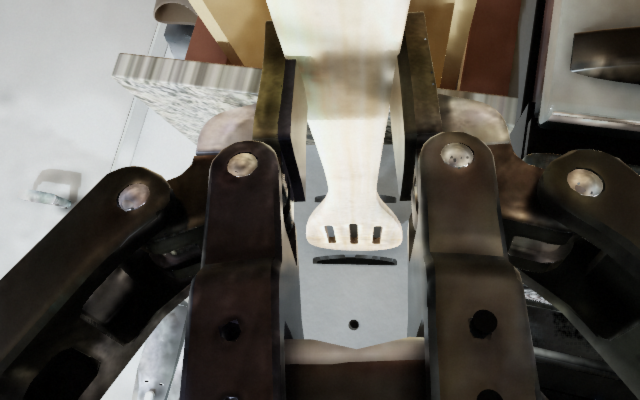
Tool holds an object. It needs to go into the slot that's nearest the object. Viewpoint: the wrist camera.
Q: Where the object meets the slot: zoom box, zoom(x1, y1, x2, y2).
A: zoom(300, 130, 450, 280)
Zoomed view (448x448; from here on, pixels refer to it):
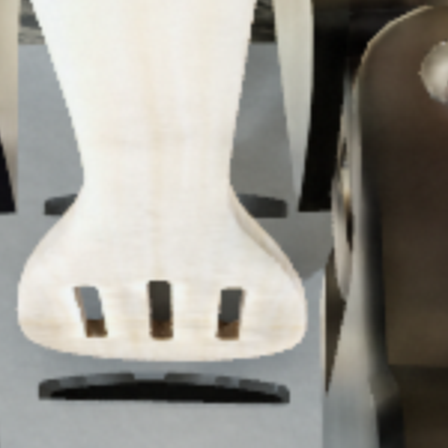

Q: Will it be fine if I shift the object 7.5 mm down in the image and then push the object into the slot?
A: No. Swing the object's rear end 4° down in the image, pivoting on its leading end. Then make that move, and guide it straight in.

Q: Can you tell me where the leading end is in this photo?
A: (162, 353)

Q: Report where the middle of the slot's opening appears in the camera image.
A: (162, 386)

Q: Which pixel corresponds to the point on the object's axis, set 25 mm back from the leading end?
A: (161, 331)

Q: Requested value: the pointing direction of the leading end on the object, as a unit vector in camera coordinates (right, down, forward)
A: [0.08, 0.29, 0.95]

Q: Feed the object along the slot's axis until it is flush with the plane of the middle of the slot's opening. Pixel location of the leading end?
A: (162, 353)

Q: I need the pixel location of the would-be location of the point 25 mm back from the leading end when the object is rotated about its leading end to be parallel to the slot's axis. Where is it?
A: (159, 339)
